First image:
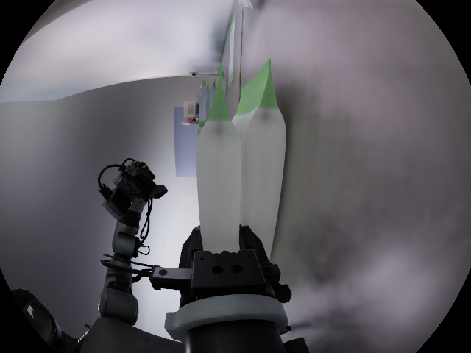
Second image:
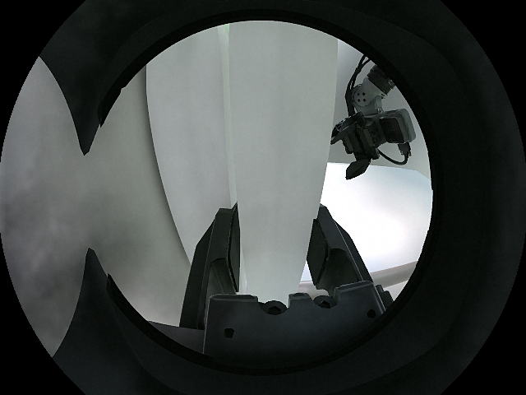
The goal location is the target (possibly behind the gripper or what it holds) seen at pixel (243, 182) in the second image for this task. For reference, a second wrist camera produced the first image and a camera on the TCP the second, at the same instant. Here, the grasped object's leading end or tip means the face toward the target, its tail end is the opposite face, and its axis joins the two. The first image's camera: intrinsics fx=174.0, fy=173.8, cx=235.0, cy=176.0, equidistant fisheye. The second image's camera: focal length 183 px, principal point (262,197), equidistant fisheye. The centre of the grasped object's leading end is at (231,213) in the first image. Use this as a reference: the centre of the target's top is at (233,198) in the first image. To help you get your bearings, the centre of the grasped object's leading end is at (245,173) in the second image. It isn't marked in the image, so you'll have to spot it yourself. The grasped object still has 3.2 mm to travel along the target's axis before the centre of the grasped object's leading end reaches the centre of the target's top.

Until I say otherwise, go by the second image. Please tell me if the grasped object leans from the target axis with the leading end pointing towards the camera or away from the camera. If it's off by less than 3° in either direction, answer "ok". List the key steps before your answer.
If it were straight, the grasped object would be seen about 86° from end-on
It's seen about 87° from end-on
Its tail end leans 87 - 86 = 1° away from the camera, so its leading end points towards the camera
Answer: ok
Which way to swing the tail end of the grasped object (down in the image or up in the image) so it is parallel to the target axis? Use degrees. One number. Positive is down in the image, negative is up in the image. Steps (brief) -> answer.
Leading end at (245,173)
30 mm back along its center line: (285,172)
If it were straight, that would be at (285,173)
The difference has a component of 0.6 px up in the image
At about 1.33 px/mm, that's 0.6 / 1.33 = 0.5 mm
Its tail end leans asin(0.5 / 30) = 1° that way, so its leading end points down in the image
Answer: 1
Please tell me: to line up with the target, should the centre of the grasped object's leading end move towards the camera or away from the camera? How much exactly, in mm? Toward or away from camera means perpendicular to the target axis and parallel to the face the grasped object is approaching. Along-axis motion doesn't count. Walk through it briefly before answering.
The second image: leading end at (245,173), target at (243,182)
The first image: leading end at (231,213), target at (233,198)
Let g be the gap along the axis, d the offset away from the second image's camera, and s the offset downward in the second image
s ≈ -6.8 mm
In the second image it looks 1.7 mm out along the axis: 1.0 g + 0.08 d = 1.7
In the first image it looks 19.3 mm across the axis (down is positive): -0.78 d - 0.63 s = 19.3
Solving: g = 3.2 mm, d = -19.3 mm
Answer: 19.3 mm away
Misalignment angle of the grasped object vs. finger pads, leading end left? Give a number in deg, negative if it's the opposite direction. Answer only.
90
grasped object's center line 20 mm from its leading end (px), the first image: (215,214)
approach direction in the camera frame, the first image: [0.99, -0.01, 0.14]
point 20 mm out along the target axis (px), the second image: (266,182)
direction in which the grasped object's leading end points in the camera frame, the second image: [-1.00, 0.02, -0.04]
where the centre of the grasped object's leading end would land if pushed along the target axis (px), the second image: (240,173)
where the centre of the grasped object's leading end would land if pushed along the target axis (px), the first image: (234,213)
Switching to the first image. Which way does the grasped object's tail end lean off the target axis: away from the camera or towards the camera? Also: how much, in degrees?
1° away
